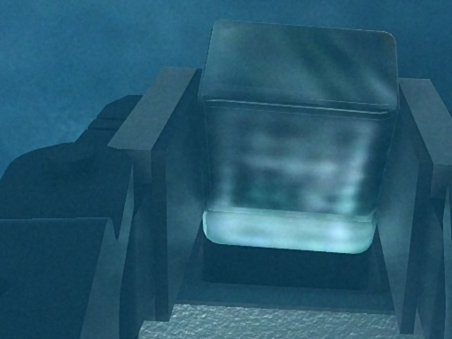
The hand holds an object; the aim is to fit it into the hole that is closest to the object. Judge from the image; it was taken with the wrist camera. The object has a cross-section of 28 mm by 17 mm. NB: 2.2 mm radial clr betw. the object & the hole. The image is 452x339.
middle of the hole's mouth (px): (288, 254)
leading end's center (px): (289, 213)
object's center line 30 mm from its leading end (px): (299, 91)
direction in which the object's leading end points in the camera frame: [-0.05, 0.65, 0.76]
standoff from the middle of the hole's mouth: 10 mm
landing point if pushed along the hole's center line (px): (285, 266)

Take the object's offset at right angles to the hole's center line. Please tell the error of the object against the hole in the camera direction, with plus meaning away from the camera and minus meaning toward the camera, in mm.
-4 mm

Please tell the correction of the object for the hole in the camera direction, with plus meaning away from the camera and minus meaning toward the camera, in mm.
+4 mm

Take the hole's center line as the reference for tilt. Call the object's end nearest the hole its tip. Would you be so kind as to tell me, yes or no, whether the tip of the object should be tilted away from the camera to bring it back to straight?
No

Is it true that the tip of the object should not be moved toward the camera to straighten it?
No

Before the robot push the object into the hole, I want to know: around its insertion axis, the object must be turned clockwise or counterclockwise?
Counterclockwise

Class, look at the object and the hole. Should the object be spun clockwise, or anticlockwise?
anticlockwise

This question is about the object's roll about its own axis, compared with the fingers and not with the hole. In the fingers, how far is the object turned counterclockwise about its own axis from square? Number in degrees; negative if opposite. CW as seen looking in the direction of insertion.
-1
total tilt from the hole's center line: 29°
